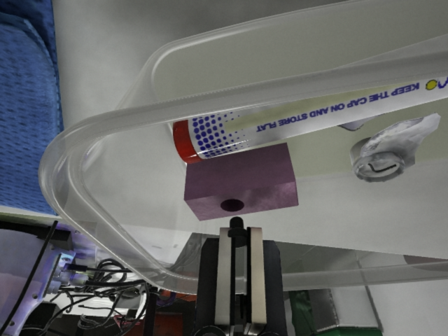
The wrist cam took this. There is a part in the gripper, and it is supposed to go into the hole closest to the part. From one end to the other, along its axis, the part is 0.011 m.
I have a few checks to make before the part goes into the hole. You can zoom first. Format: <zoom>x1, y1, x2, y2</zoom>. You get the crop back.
<zoom>190, 180, 290, 280</zoom>
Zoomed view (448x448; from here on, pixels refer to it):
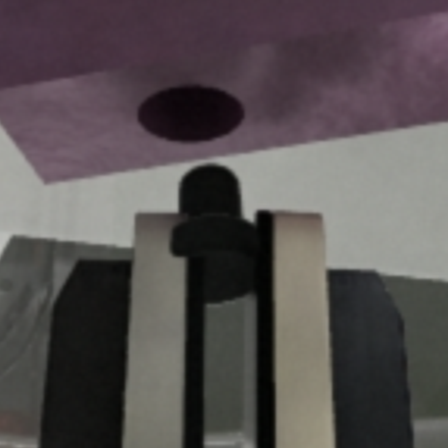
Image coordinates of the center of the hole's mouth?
[190, 115]
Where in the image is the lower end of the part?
[208, 179]
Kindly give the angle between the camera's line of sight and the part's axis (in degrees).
51°
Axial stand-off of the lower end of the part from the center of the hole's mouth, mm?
7.4 mm
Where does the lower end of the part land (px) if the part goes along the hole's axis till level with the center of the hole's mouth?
[205, 114]
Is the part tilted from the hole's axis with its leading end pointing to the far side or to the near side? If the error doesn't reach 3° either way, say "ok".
Far side
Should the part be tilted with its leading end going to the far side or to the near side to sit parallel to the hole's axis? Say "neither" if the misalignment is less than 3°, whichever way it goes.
Near side
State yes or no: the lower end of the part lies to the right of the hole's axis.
Yes
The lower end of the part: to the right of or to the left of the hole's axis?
Right
